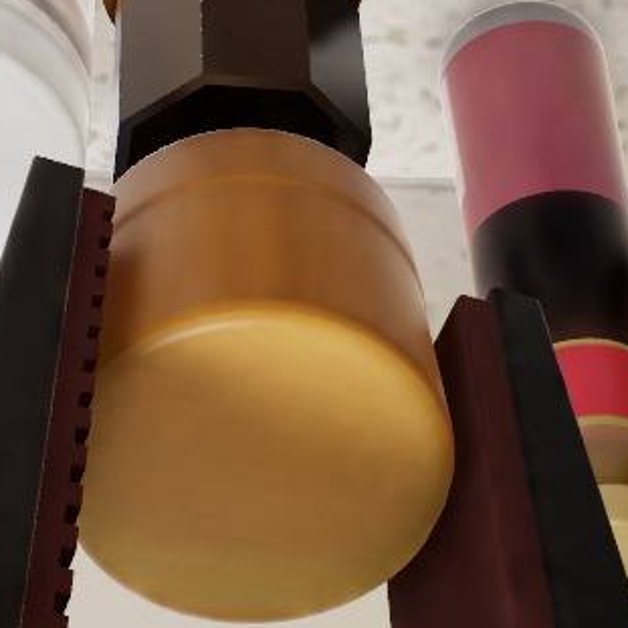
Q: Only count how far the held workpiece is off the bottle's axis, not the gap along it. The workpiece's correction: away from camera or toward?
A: Away from the camera.
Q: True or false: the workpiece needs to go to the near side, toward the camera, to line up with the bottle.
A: False
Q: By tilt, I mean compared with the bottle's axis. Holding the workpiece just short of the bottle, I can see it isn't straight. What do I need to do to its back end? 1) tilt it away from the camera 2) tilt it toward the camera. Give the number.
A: 1
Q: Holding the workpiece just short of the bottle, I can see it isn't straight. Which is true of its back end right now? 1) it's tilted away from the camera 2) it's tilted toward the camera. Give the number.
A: 2
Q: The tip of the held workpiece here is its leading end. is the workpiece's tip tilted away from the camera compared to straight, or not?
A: yes
